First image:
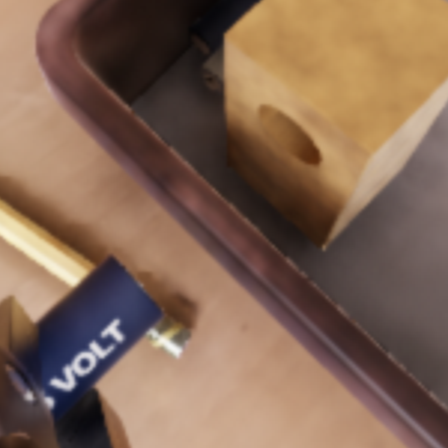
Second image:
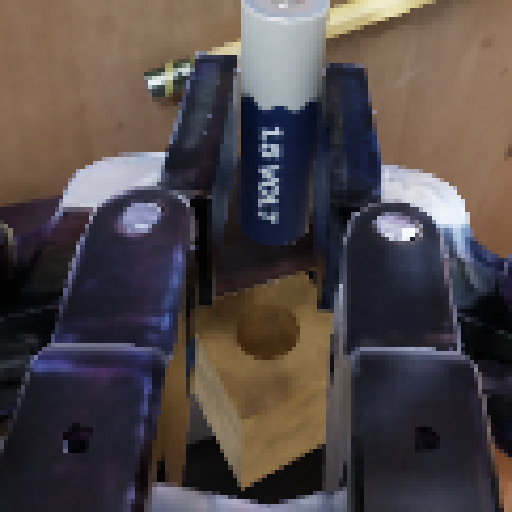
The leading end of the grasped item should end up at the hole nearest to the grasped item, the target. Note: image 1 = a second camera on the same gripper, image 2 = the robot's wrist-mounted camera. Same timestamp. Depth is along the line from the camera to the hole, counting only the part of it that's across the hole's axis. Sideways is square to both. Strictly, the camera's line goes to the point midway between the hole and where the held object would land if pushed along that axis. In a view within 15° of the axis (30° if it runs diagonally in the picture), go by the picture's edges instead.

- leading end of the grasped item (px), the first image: [138, 282]
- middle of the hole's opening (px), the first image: [288, 135]
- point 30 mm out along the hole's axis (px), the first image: [171, 249]
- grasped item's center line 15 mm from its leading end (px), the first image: [73, 345]
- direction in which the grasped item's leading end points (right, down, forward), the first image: [0.74, -0.66, 0.14]
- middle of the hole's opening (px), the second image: [268, 330]
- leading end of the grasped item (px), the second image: [274, 221]
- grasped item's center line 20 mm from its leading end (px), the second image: [278, 142]
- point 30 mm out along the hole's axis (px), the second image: [271, 243]
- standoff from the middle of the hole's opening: 38.2 mm
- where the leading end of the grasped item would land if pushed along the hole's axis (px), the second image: [269, 336]
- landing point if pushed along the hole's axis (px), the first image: [291, 133]

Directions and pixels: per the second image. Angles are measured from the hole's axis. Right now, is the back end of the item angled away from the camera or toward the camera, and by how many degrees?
Away from the camera, 2 degrees

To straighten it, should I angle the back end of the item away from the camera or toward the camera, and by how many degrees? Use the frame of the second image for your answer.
Toward the camera, 2 degrees

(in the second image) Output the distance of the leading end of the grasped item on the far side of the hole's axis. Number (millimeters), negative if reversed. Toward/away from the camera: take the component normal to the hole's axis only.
-1.5

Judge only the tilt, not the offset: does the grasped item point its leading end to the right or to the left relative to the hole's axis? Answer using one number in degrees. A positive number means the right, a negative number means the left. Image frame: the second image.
0

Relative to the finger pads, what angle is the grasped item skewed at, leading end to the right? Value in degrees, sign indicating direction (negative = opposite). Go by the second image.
+1

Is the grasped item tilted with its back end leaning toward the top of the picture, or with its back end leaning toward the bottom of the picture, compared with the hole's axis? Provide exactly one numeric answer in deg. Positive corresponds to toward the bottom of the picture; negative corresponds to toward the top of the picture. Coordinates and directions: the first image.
-1
